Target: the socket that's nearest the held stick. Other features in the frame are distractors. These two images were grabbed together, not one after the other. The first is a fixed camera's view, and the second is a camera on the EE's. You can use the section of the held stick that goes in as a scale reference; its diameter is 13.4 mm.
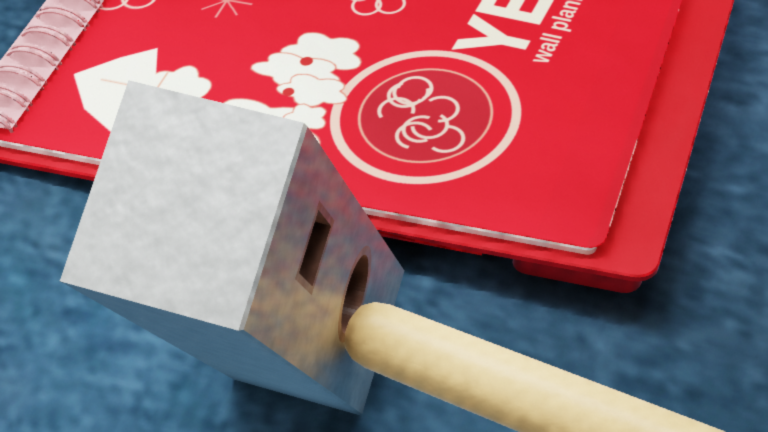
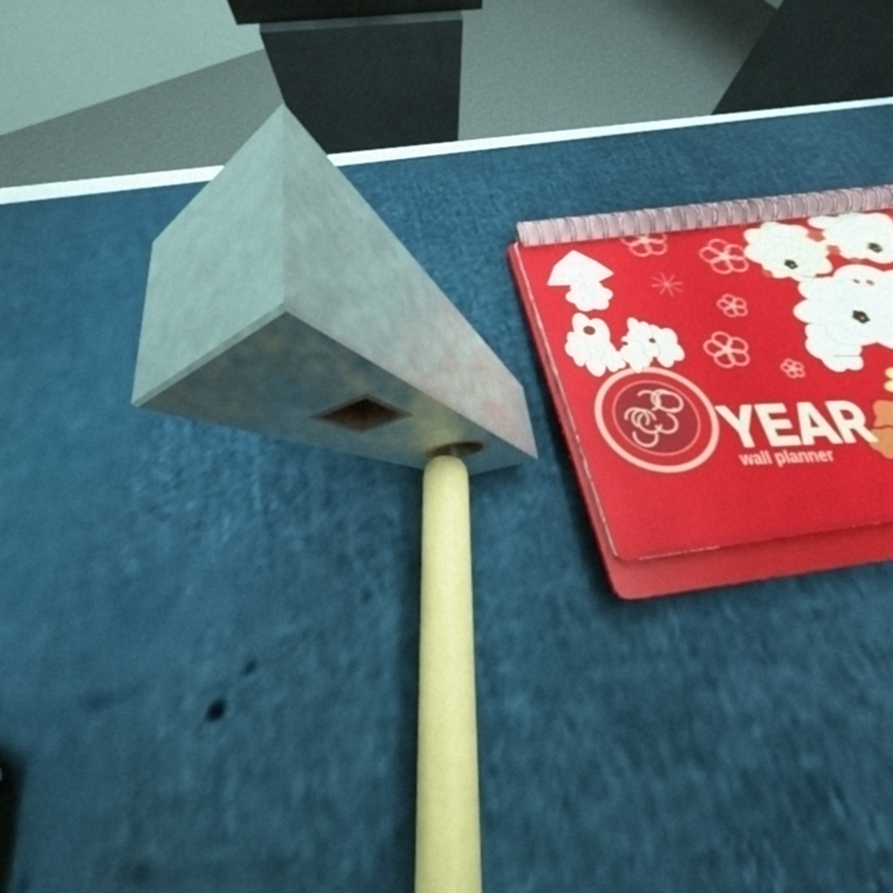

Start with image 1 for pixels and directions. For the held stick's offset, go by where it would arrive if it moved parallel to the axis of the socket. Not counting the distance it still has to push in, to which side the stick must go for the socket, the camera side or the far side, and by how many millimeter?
To the camera side, 2.5 mm.

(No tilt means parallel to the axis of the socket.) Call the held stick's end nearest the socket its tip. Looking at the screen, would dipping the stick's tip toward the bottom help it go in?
Yes

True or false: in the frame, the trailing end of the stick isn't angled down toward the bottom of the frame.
False

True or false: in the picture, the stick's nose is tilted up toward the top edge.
True

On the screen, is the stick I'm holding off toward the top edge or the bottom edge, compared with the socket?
bottom

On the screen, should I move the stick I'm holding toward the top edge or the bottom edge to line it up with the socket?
top

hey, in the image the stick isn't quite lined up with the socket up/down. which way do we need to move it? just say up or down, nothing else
up

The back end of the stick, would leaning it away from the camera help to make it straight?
Yes

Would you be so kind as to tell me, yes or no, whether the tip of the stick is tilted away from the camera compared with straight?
Yes

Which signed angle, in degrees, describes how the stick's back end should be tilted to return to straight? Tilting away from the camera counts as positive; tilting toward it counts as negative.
+4°
